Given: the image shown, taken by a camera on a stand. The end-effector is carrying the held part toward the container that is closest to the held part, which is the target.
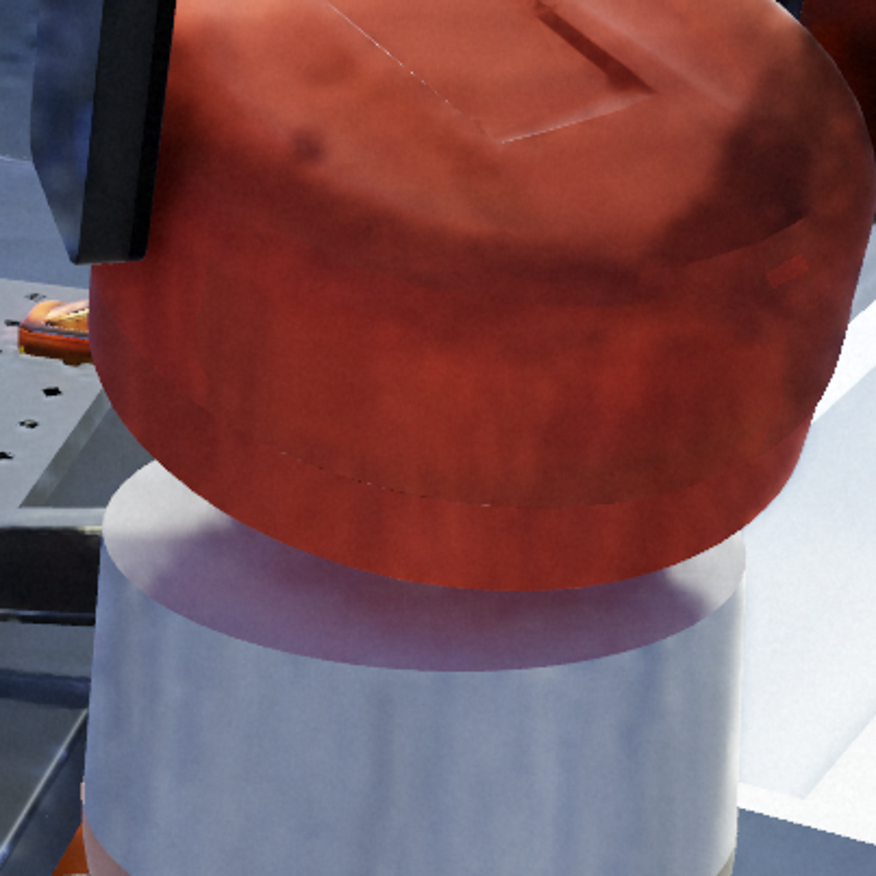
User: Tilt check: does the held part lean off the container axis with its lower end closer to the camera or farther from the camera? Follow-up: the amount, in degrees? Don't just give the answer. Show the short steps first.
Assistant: If it were straight, the held part would be seen about 70° from end-on
It's seen about 54° from end-on
Its rear end leans 70 - 54 = 16° closer to the camera, so its lower end points farther from the camera
Answer: Farther, 16 degrees

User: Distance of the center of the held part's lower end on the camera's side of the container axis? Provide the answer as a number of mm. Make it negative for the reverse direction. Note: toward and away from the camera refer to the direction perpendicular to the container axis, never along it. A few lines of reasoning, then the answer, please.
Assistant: Lower end at (449, 353), container at (424, 527)
Gap along the axis ≈ 19.1 mm
Pushed straight on, it lands at (436, 530)
Its miss has a component of 1.8 px closer to the camera
Scale that way ≈ 3.91 px/mm
Offset = 1.8 / 3.91 = 0.5 mm
Answer: +0.5

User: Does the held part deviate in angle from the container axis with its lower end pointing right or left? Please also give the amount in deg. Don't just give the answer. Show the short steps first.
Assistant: Lower end at (449, 353)
30 mm back along its center line: (499, 96)
If it were straight, that would be at (470, 56)
The difference has a component of 31.0 px right
At about 10.65 px/mm, that's 31.0 / 10.65 = 2.9 mm
Its rear end leans asin(2.9 / 30) = 6° that way, so its lower end points left
Answer: Left, 6 degrees
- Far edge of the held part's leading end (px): (472, 154)
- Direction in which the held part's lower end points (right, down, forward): [-0.12, 0.72, 0.68]
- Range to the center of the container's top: 33.5 cm
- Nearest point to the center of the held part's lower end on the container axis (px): (437, 350)
